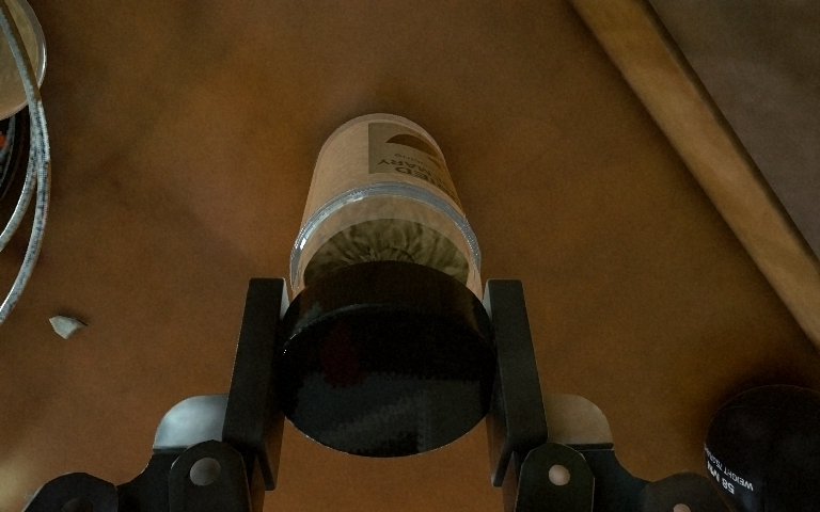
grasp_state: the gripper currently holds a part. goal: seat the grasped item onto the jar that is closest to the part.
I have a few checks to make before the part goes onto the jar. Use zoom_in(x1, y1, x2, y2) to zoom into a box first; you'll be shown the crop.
zoom_in(190, 100, 600, 510)
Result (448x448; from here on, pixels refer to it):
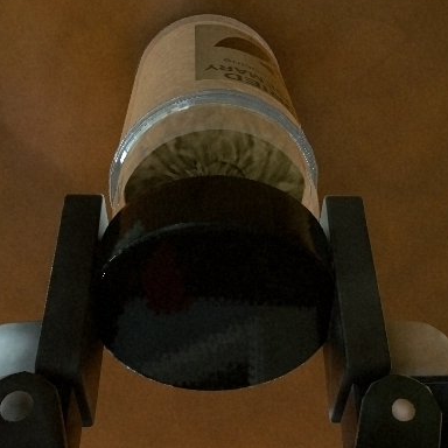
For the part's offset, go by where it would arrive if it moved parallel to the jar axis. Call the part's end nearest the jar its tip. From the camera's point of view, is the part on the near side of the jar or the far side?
The far side.
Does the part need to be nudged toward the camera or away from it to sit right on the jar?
Toward it
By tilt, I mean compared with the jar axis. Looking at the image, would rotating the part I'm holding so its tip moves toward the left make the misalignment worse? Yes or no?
No
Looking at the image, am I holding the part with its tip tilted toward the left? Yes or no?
No
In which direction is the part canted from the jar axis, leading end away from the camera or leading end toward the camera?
Toward
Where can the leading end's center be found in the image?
[214, 266]
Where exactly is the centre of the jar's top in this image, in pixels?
[216, 220]
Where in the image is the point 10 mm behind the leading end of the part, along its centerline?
[214, 305]
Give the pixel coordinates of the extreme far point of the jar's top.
[221, 307]
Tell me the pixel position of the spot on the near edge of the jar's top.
[211, 122]
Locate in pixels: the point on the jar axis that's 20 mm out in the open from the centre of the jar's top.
[220, 275]
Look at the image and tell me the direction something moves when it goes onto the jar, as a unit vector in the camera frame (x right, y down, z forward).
[-0.06, -0.41, 0.91]
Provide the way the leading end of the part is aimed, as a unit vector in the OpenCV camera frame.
[-0.03, -0.60, 0.80]
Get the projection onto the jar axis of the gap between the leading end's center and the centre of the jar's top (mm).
5.1
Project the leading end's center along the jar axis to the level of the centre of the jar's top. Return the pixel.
[213, 252]
